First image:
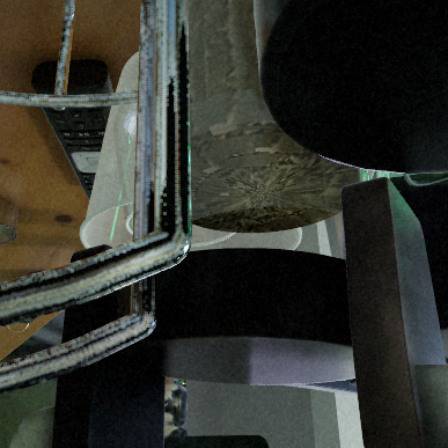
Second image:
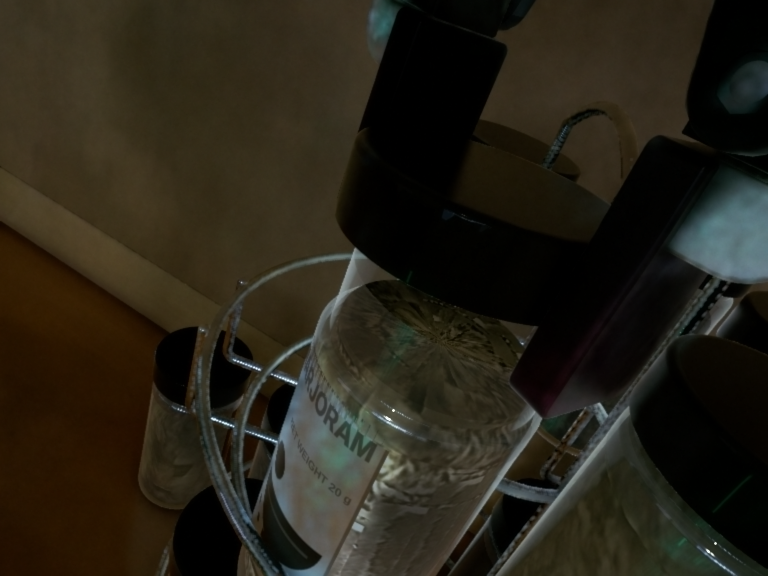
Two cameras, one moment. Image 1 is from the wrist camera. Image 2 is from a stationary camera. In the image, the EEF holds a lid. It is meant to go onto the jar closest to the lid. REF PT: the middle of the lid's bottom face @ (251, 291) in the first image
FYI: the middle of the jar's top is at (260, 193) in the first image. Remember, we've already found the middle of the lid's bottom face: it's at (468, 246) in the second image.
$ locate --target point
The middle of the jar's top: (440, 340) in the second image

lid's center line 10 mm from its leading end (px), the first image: (251, 350)
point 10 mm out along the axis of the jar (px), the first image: (264, 245)
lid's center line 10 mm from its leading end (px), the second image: (491, 190)
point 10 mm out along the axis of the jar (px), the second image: (463, 295)
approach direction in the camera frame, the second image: [-0.32, 0.80, 0.50]
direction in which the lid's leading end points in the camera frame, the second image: [-0.29, 0.84, 0.46]
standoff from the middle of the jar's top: 17.7 mm
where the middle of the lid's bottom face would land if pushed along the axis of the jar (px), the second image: (428, 329)
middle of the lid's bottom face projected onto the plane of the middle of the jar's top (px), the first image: (246, 198)

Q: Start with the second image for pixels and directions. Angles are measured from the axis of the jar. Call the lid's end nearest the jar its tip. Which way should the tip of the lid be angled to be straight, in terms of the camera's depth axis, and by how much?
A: Away from the camera, 2°

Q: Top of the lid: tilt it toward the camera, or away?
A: Toward

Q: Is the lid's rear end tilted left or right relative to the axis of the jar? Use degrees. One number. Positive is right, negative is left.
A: -3

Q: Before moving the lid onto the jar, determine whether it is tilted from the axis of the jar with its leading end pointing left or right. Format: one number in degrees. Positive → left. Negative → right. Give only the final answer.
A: -3

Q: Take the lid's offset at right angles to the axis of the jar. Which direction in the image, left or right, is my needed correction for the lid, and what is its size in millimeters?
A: Right, 2.8 mm

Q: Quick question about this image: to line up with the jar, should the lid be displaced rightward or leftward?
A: It should be displaced rightward.

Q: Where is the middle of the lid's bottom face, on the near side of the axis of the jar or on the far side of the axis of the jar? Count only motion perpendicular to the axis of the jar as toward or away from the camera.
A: far side

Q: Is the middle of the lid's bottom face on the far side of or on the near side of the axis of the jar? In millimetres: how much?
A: far side, 1.6 mm
